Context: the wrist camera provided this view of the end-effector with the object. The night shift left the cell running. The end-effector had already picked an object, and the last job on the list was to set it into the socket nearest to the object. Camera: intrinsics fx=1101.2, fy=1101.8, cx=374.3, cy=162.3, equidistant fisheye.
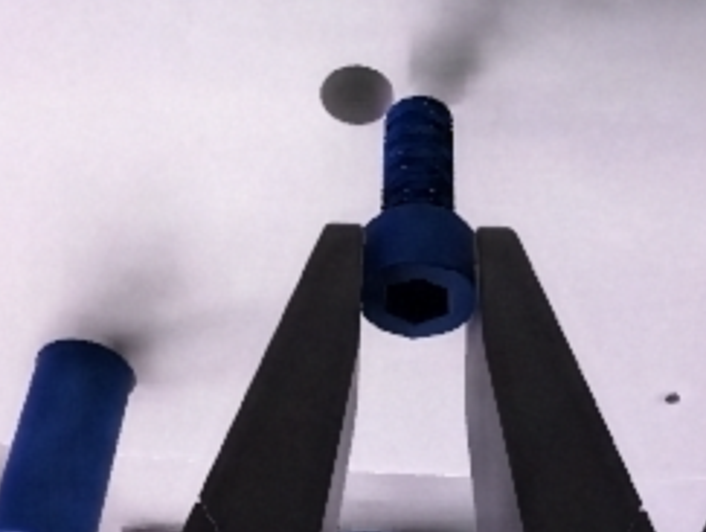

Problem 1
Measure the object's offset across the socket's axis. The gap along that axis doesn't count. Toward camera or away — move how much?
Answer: 1 mm away from the camera.

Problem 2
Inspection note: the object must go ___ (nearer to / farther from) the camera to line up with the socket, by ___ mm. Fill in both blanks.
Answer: Farther from, 1 mm

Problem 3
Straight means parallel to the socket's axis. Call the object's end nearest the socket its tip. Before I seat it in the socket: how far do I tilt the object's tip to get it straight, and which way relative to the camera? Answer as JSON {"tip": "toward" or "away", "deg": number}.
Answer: {"tip": "away", "deg": 3}

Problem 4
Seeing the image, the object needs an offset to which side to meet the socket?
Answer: The left

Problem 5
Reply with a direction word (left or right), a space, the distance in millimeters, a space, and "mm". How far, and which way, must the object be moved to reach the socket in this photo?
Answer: left 8 mm
